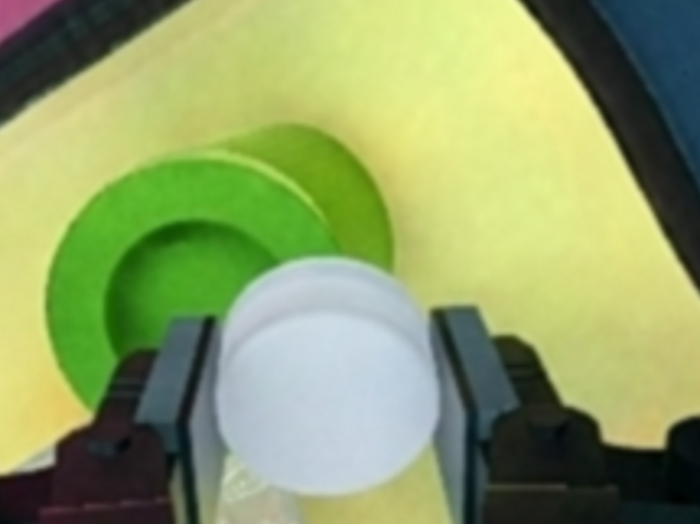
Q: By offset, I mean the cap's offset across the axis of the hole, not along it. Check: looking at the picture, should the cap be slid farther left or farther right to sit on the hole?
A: Farther left

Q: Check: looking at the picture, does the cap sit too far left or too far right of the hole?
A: Too far right

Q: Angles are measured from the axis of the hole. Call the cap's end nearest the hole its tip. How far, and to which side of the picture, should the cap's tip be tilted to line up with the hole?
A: 3° to the left

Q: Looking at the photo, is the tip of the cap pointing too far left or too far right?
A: It's pointing too far right.

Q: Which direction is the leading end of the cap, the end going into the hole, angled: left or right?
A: right

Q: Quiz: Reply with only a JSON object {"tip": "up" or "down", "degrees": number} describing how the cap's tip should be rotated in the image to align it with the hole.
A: {"tip": "down", "degrees": 15}

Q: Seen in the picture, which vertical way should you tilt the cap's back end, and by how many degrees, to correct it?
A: Up, 15°

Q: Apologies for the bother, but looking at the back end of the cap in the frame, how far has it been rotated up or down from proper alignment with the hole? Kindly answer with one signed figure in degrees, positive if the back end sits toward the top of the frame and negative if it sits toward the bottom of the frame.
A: -15°
